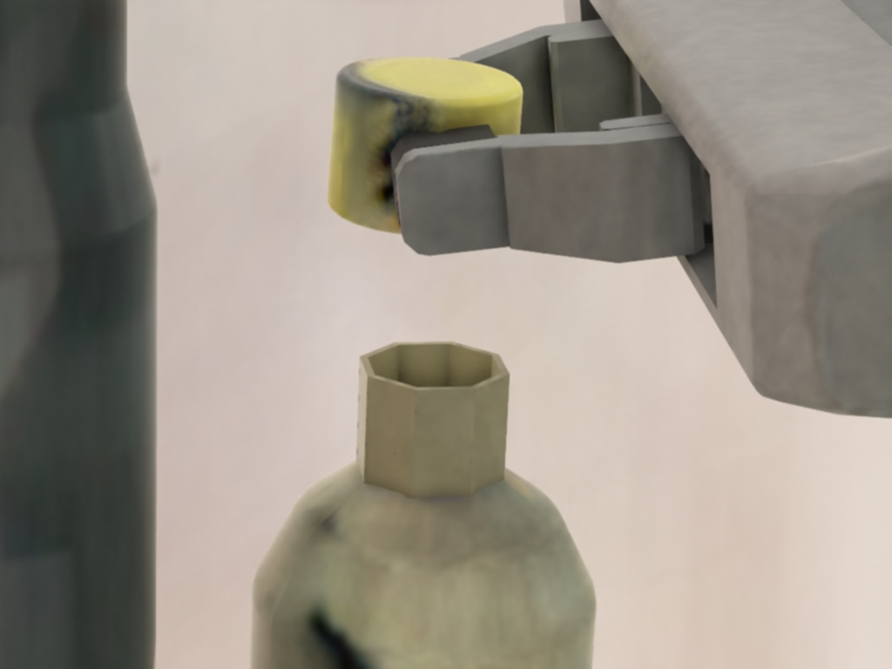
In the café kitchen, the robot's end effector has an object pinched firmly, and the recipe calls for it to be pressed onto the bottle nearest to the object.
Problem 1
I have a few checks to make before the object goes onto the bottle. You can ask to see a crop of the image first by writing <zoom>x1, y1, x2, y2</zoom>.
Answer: <zoom>110, 0, 620, 510</zoom>
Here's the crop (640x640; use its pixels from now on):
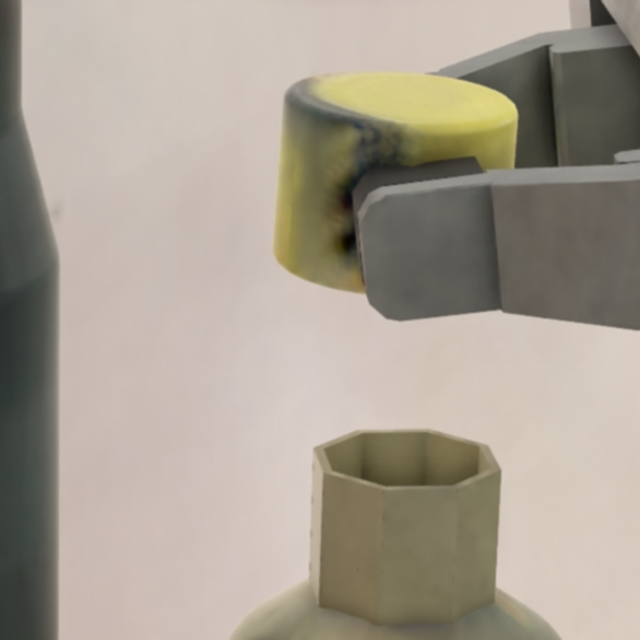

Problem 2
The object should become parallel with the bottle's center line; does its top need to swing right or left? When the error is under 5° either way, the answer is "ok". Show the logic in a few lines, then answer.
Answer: Lower end at [388, 265]
20 mm back along its center line: [398, 130]
If it were straight, that would be at [393, 129]
The difference has a component of 4.7 px right
At about 7.03 px/mm, that's 4.7 / 7.03 = 0.7 mm
Its top leans asin(0.7 / 20) = 2° that way, so its lower end points left
Final answer: ok

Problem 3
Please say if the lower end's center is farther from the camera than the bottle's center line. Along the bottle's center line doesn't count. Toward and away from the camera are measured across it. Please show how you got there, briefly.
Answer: Lower end at [388, 265], bottle at [406, 458]
Gap along the axis ≈ 29.7 mm
Pushed straight on, it lands at [381, 459]
Its miss has a component of 1.7 px closer to the camera
Scale that way ≈ 2.27 px/mm
Offset = 1.7 / 2.27 = 0.7 mm
Final answer: No
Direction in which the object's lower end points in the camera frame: [-0.07, 0.94, 0.33]
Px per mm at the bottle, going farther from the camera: 2.3
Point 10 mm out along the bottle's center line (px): [409, 394]
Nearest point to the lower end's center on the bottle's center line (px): [414, 264]
